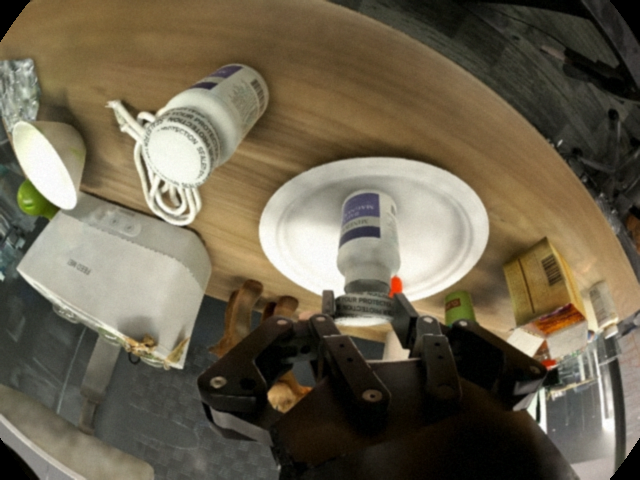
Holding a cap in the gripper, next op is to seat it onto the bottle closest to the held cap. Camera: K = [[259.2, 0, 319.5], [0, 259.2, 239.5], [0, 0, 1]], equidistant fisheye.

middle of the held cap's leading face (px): (362, 299)
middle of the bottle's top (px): (367, 291)
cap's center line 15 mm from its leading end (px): (363, 321)
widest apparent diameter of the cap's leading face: 59 px
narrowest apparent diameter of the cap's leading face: 15 px
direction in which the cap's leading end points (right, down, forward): [0.03, -0.89, 0.46]
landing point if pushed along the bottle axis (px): (363, 290)
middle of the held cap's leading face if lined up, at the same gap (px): (367, 299)
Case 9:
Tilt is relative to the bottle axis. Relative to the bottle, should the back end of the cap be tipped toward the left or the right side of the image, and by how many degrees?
Toward the left side, 4.4 degrees
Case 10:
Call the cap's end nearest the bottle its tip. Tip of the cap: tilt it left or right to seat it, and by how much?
Right by 4.4°
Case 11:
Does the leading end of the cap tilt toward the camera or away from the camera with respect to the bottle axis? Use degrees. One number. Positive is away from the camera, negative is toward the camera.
-12.1
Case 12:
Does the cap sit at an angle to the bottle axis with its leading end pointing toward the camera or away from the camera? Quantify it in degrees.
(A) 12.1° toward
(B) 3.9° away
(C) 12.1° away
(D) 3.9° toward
A
